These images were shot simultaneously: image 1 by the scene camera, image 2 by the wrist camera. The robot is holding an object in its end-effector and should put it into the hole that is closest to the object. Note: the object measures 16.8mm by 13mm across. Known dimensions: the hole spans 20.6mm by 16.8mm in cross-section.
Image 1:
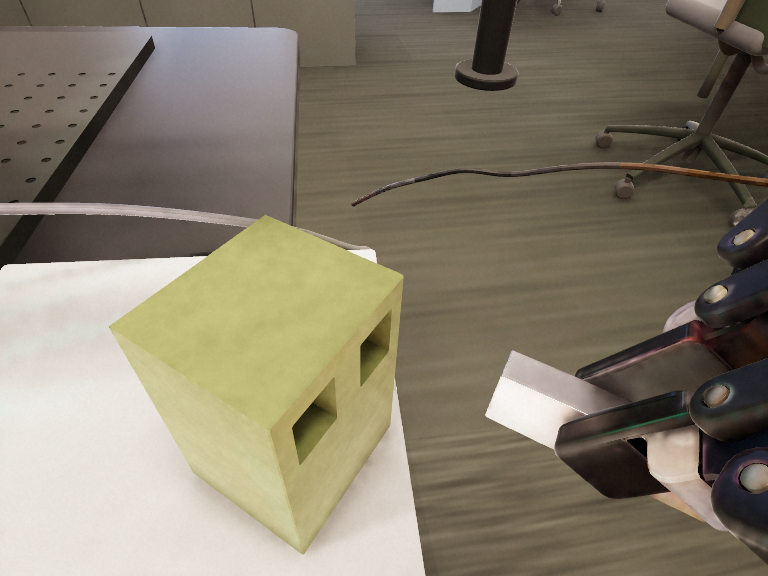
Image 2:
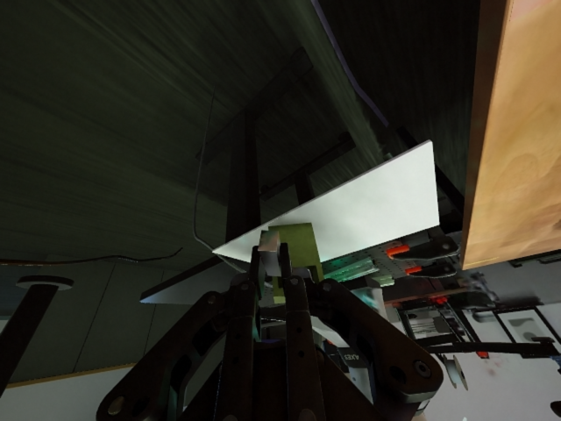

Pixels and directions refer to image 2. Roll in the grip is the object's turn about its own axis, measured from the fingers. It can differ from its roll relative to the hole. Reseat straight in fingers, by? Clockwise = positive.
-11°

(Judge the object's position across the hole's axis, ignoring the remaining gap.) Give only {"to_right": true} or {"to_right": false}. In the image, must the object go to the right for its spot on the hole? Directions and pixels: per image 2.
{"to_right": true}

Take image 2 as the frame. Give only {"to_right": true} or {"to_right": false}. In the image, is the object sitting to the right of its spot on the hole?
{"to_right": false}

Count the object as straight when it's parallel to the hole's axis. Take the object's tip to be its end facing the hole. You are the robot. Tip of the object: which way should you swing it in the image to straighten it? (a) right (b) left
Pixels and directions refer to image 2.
b

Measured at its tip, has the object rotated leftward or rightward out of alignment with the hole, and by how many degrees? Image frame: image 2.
Rightward, 3°

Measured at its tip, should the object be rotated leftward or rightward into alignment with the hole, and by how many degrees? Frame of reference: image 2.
Leftward, 3°

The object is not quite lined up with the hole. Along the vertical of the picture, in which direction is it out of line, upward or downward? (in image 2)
Upward

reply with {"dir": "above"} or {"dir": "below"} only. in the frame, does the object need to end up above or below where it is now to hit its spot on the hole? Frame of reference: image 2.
{"dir": "below"}

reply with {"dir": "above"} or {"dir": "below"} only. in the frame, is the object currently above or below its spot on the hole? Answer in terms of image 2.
{"dir": "above"}

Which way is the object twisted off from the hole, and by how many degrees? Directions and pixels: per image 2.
Clockwise, 11°
